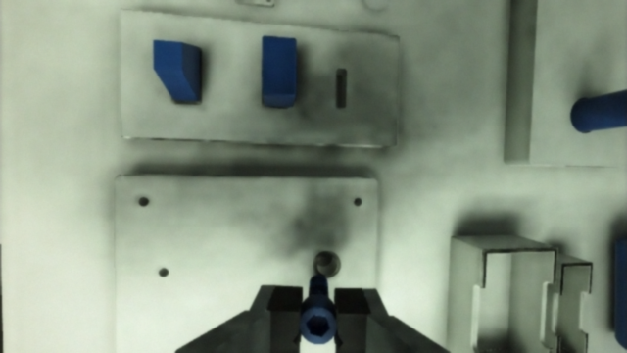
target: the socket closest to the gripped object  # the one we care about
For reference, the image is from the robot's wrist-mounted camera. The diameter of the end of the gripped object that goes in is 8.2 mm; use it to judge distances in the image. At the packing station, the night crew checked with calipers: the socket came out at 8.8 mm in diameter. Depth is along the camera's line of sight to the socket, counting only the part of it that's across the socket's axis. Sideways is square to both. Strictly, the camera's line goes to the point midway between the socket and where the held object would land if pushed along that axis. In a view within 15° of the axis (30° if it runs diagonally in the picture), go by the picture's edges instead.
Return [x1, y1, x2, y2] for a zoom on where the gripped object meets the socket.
[250, 240, 360, 350]
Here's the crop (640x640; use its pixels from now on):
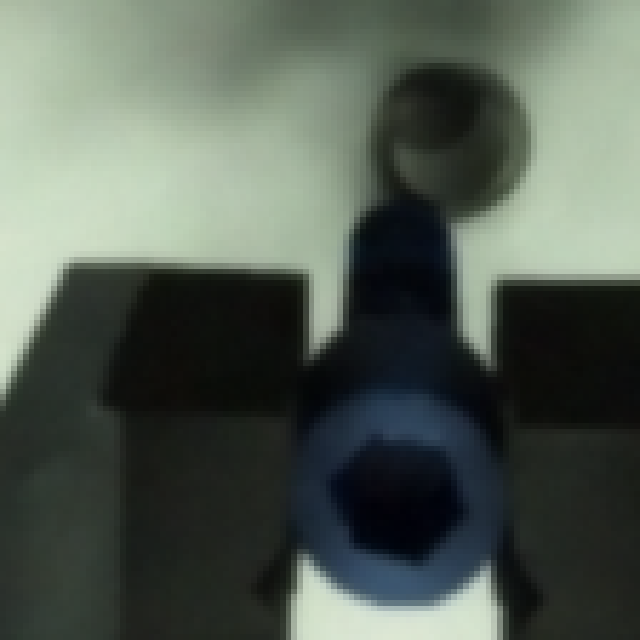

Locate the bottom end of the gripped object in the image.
(401, 249)

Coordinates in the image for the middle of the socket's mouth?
(452, 147)

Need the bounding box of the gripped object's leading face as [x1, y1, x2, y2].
[347, 196, 454, 302]

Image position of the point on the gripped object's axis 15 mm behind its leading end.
(397, 362)

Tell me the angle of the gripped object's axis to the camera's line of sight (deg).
26

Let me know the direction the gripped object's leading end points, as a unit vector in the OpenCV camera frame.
[0.04, -0.04, 1.00]

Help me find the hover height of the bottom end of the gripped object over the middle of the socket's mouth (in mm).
2

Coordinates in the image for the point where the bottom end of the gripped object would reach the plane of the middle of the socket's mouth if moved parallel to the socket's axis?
(396, 235)

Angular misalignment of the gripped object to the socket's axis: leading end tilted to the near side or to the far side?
Far side

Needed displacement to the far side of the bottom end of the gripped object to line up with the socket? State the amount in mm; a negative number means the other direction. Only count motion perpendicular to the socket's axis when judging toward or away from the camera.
-5

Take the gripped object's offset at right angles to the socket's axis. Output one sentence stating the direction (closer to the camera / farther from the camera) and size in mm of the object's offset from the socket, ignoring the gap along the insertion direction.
The object is 5 mm farther from the camera.

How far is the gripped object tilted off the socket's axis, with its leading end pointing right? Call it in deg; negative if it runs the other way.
9

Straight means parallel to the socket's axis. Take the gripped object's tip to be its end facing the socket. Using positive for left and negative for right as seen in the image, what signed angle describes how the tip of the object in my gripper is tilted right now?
-9°

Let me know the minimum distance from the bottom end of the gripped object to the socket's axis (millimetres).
8
